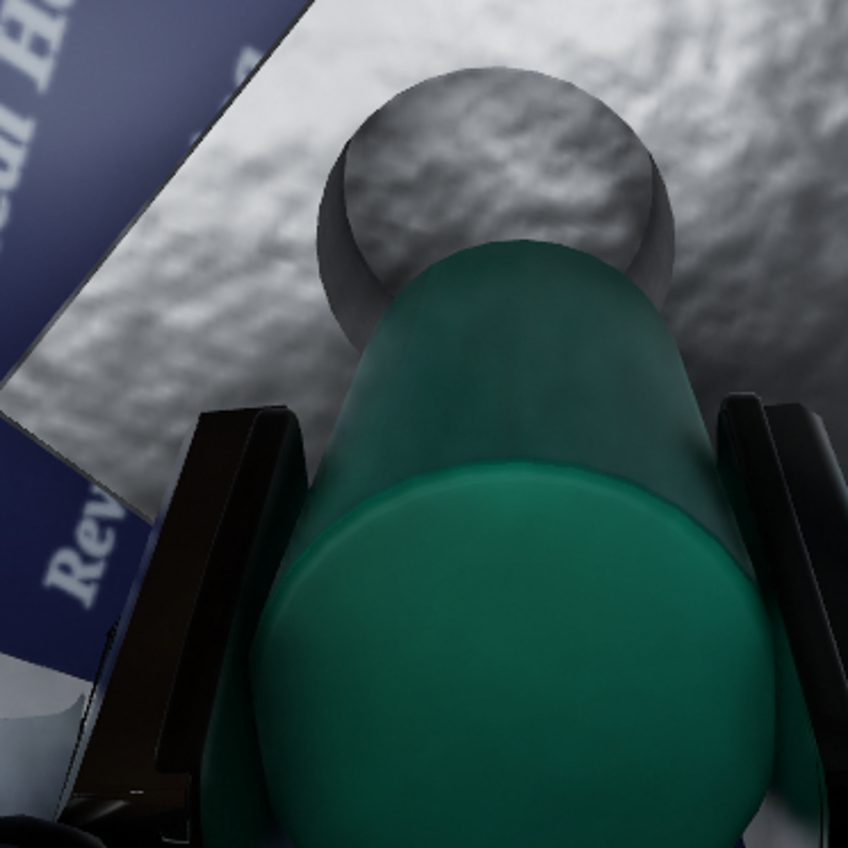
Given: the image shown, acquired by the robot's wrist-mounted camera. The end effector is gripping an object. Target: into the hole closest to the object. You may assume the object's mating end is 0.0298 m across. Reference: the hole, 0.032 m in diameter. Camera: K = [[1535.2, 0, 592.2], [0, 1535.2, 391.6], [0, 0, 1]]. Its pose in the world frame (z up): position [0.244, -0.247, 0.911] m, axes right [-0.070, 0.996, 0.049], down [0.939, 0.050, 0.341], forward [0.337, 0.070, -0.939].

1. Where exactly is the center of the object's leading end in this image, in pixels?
(522, 397)
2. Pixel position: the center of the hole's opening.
(496, 248)
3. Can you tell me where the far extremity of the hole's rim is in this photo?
(496, 415)
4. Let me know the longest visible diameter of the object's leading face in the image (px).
324 px
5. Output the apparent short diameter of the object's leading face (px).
307 px
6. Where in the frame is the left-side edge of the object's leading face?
(358, 395)
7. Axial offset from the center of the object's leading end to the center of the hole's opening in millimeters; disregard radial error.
Can't tell exactly when looking along the axis: about 0 to 5 mm. A side view would help.
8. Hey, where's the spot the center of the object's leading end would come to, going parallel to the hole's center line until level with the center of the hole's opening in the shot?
(522, 392)
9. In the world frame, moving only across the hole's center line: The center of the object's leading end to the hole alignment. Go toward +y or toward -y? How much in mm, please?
-y, 3.0 mm
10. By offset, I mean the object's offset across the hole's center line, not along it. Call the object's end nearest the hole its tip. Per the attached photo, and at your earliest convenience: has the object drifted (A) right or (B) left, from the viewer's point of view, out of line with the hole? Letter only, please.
A
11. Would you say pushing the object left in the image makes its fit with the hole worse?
No
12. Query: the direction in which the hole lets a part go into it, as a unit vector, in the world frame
[0.00, 0.00, -1.00]
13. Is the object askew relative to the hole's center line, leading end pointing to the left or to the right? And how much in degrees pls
Right, 1°
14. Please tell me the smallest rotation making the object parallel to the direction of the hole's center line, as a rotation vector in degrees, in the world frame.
[-1, 3, 0]
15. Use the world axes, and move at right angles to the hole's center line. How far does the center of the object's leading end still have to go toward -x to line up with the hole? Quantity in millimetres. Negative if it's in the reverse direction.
13.6
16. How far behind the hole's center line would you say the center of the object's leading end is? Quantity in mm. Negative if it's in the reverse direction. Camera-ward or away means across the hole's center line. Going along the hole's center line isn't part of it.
13.7
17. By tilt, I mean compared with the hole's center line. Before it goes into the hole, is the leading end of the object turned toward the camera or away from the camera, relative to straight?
away
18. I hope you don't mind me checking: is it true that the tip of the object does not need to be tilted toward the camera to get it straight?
No
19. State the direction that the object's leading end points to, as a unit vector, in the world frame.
[0.05, 0.02, -1.00]
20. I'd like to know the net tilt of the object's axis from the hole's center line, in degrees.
3°
